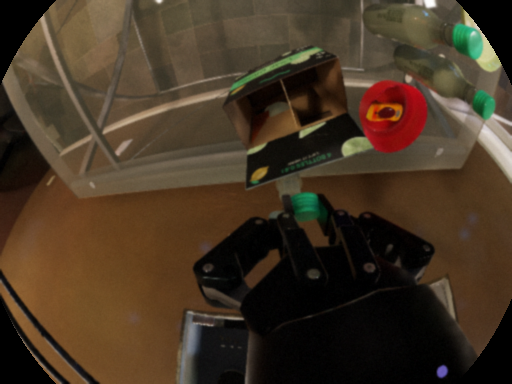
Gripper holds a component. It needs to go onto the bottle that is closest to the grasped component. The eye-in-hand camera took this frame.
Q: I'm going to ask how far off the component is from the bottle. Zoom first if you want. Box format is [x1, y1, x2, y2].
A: [260, 160, 360, 260]
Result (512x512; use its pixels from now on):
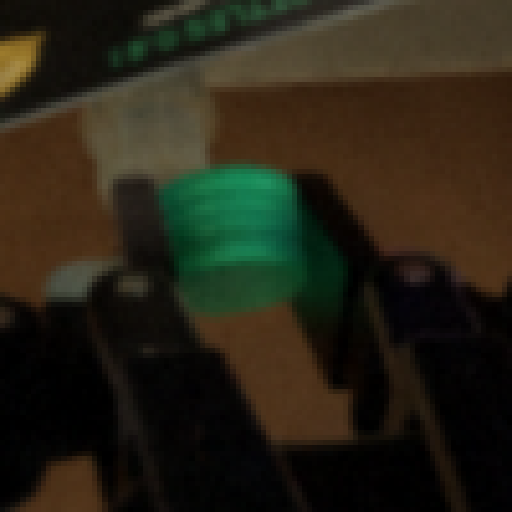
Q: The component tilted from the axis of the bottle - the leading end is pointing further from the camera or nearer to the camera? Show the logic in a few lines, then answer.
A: If it were straight, the component would be seen about 52° from end-on
It's seen about 64° from end-on
Its back end leans 64 - 52 = 12° further from the camera, so its leading end points nearer to the camera
Answer: nearer
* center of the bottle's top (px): [157, 191]
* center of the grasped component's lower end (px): [222, 198]
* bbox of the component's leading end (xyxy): [147, 162, 297, 230]
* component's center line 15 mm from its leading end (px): [232, 281]
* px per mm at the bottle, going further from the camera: 3.6
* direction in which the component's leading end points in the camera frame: [0.00, -0.88, 0.48]
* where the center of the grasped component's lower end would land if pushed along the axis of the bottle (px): [219, 180]
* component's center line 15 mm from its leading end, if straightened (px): [234, 271]
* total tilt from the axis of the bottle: 12°
